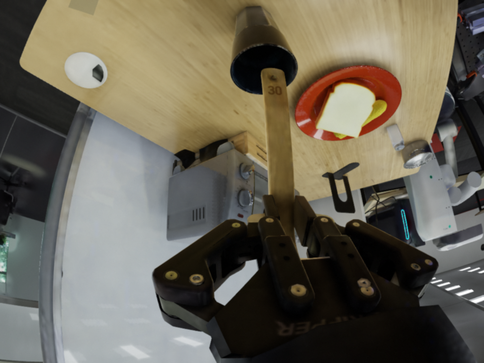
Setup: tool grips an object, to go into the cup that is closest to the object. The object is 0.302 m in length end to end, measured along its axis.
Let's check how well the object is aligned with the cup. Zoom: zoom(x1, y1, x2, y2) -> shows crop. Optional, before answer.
zoom(200, 0, 340, 140)
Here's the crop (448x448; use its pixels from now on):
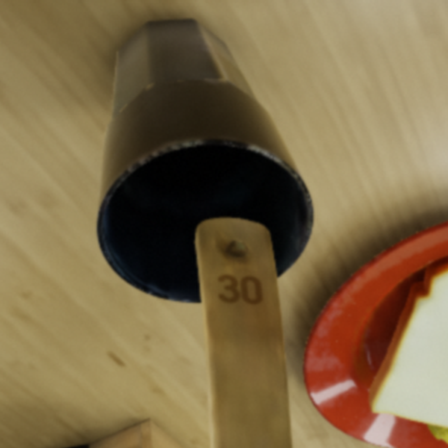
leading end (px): [230, 224]
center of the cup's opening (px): [206, 229]
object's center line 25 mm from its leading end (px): [235, 278]
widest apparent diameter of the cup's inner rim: 207 px
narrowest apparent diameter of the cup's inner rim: 153 px
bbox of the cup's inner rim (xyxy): [102, 145, 308, 300]
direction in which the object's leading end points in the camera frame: [0.01, -0.94, 0.33]
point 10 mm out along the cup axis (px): [210, 247]
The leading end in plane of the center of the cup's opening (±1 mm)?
no
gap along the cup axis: 11.1 mm
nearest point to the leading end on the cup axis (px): [210, 249]
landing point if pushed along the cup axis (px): [225, 205]
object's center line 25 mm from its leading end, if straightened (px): [241, 274]
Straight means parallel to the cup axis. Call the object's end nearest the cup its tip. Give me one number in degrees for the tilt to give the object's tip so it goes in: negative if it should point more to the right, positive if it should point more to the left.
+4°
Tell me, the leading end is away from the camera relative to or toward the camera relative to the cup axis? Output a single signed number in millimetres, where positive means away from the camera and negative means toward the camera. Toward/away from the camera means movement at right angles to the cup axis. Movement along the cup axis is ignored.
-9.6
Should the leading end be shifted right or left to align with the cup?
left
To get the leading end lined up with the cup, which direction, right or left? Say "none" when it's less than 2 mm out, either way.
left
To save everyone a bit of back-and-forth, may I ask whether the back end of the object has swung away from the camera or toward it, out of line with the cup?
Away
